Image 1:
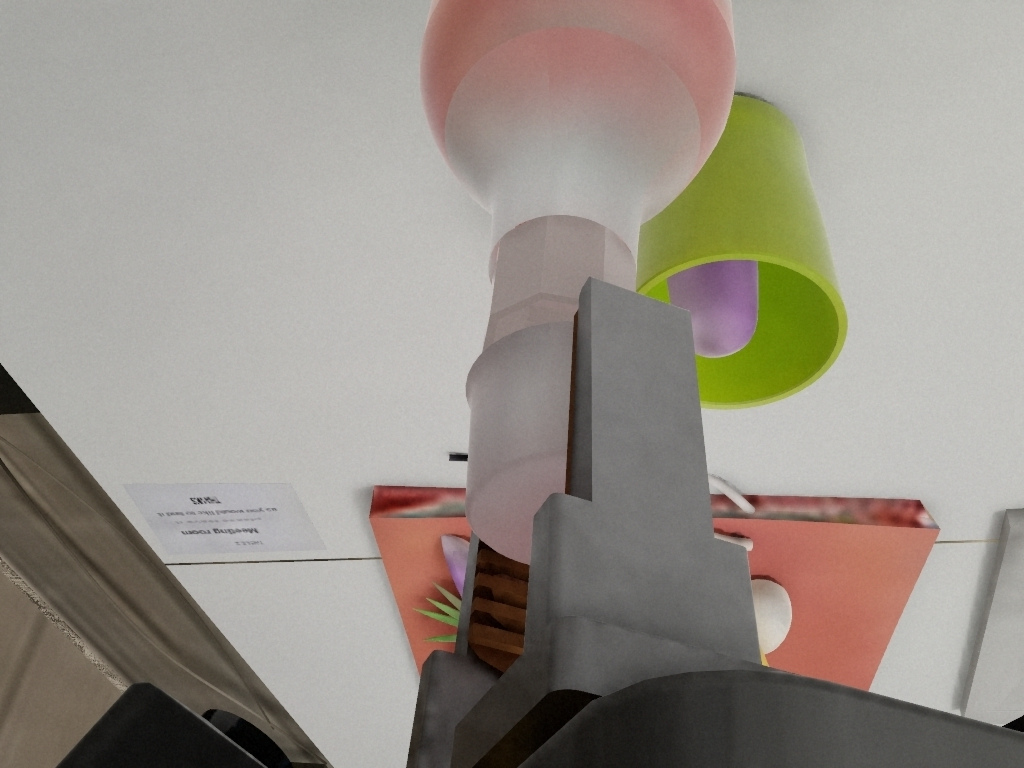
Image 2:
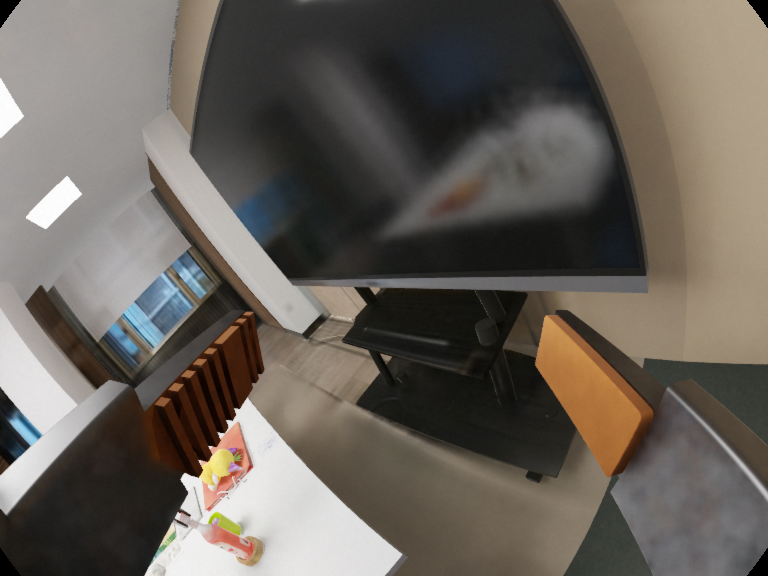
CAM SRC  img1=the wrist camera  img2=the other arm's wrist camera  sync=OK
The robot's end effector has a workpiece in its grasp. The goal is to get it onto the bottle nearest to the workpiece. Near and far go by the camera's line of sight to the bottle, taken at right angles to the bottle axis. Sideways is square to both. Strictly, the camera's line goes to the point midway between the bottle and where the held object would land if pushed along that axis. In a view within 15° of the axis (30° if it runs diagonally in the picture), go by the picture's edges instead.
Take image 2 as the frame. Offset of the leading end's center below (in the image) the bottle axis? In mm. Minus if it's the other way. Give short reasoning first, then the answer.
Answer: Leading end at [188, 521], bottle at [191, 522]
Gap along the axis ≈ 9.0 mm
Pushed straight on, it lands at [190, 522]
Its miss has a component of 0.6 px toward the bottom of the picture
Scale that way ≈ 0.33 px/mm
Offset = 0.6 / 0.33 = 1.8 mm
=> 1.8

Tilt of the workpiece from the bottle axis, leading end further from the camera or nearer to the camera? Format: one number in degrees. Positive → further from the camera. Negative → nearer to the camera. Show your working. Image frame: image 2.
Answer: If it were straight, the workpiece would be seen about 66° from end-on
It's seen about 70° from end-on
Its back end leans 70 - 66 = 4° further from the camera, so its leading end points nearer to the camera
=> -4

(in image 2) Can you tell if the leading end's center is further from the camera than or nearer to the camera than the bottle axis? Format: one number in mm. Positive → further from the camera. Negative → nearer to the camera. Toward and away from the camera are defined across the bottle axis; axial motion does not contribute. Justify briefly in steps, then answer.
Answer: Image 2: leading end at [188, 521], bottle at [191, 522]
Image 1: leading end at [569, 393], bottle at [556, 348]
Let g be the gap along the axis, d the offset away from image 2's camera, and s the offset downward in image 2
s ≈ 1.8 mm
In image 2 it looks 8.9 mm out along the axis: 0.91 g + 0.41 d = 8.9
In image 1 it looks 2.5 mm across the axis (right is positive): 0.68 d + 0.73 s = 2.5
Solving: g = 9.0 mm, d = 1.7 mm
=> 1.7

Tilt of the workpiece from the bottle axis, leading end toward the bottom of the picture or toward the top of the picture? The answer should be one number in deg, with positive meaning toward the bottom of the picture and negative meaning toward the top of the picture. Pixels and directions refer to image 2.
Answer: -2
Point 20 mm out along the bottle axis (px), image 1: [548, 449]
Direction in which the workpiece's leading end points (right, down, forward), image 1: [0.02, -0.76, 0.64]
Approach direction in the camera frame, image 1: [0.08, -0.75, 0.66]
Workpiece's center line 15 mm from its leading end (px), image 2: [183, 518]
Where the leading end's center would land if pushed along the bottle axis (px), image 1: [572, 349]
